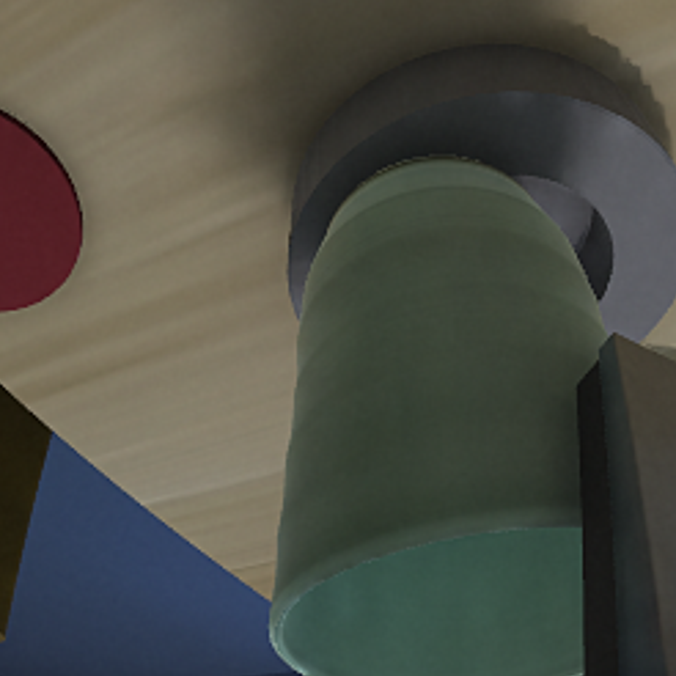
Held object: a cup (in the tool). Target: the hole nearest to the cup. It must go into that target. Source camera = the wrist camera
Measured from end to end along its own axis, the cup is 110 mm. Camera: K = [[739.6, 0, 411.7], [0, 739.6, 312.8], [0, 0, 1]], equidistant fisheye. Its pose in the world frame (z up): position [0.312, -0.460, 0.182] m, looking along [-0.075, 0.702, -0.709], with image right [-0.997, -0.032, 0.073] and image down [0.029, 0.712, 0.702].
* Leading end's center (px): (434, 249)
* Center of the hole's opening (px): (497, 279)
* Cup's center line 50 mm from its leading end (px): (454, 386)
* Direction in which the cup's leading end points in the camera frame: [-0.06, -0.69, 0.72]
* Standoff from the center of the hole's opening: 5 mm
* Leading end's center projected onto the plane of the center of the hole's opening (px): (433, 237)

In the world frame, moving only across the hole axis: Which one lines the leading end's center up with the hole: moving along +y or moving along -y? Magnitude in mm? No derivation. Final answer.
+y, 16 mm

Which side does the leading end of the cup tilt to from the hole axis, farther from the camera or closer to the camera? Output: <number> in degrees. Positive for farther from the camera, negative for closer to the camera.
+1

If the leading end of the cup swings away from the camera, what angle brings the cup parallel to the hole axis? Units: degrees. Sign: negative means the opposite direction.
-1

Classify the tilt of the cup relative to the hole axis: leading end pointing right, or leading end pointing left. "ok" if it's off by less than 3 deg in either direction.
ok

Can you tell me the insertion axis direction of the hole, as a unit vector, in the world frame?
[0.00, 0.00, -1.00]

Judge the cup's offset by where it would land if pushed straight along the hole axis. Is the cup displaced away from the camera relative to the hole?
No

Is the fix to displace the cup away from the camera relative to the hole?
Yes

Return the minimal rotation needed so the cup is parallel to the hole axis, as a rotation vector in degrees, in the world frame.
[-1, -1, 0]

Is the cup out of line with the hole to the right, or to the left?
left
